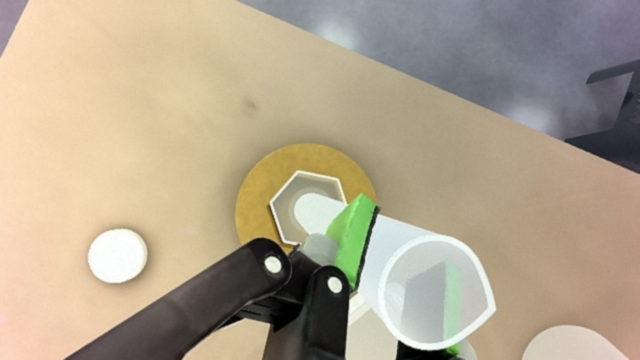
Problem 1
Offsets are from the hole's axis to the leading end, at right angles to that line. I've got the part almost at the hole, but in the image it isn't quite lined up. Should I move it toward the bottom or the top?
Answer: bottom
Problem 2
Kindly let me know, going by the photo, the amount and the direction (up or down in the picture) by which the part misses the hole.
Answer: Up, 4.6 mm
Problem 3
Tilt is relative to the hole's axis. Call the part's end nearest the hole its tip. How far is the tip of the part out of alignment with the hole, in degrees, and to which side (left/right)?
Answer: 7.2 degrees, left
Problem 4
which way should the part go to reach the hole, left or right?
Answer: left
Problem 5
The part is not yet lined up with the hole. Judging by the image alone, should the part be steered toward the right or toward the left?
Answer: Toward the left
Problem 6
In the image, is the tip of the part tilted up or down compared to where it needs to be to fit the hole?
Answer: up
